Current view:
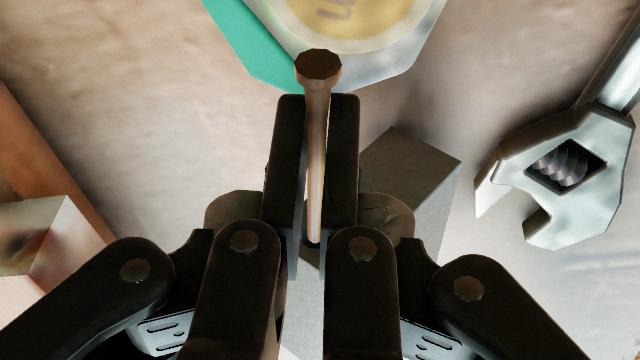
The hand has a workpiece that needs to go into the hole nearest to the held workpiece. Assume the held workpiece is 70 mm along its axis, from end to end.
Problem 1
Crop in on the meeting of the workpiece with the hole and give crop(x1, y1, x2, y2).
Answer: crop(250, 130, 400, 280)
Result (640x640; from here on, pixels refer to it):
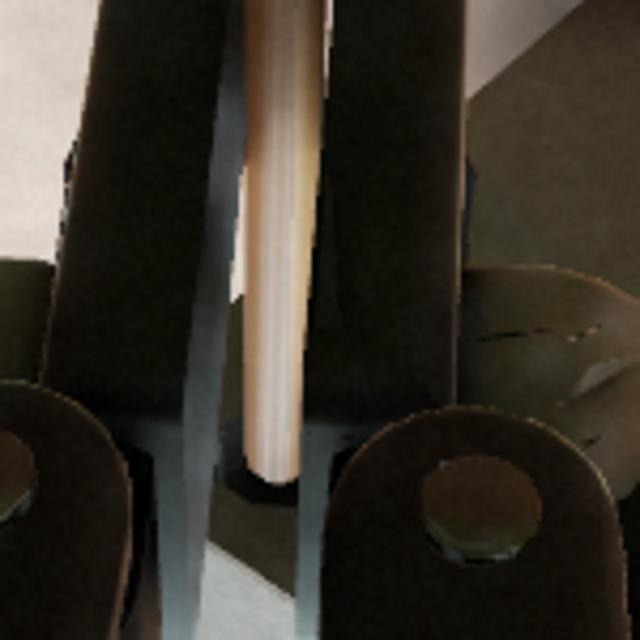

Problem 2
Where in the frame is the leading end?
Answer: (278, 486)

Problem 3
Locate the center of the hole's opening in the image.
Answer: (278, 454)

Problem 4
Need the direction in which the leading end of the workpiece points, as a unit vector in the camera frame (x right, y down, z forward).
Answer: [-0.01, 0.61, 0.79]

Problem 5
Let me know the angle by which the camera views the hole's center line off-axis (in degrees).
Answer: 39.8 deg

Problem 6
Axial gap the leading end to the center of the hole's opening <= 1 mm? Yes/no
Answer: yes

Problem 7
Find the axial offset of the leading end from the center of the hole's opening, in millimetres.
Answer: 0.6 mm

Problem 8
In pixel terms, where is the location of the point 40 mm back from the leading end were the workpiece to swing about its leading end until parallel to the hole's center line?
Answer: (290, 56)

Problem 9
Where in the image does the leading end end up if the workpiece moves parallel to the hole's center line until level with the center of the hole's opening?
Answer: (277, 492)

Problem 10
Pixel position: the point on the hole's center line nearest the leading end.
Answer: (278, 449)

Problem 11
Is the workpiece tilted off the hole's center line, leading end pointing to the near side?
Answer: no

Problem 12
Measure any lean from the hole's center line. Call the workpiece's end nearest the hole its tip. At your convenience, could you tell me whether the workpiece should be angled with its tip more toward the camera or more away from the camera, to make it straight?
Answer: Toward

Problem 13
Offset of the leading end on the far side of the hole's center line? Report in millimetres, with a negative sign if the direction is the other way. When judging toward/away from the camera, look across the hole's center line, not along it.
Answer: -3.4

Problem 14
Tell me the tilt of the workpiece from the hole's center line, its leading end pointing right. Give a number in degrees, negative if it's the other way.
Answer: 0.4

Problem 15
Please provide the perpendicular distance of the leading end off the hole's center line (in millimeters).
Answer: 3.4 mm
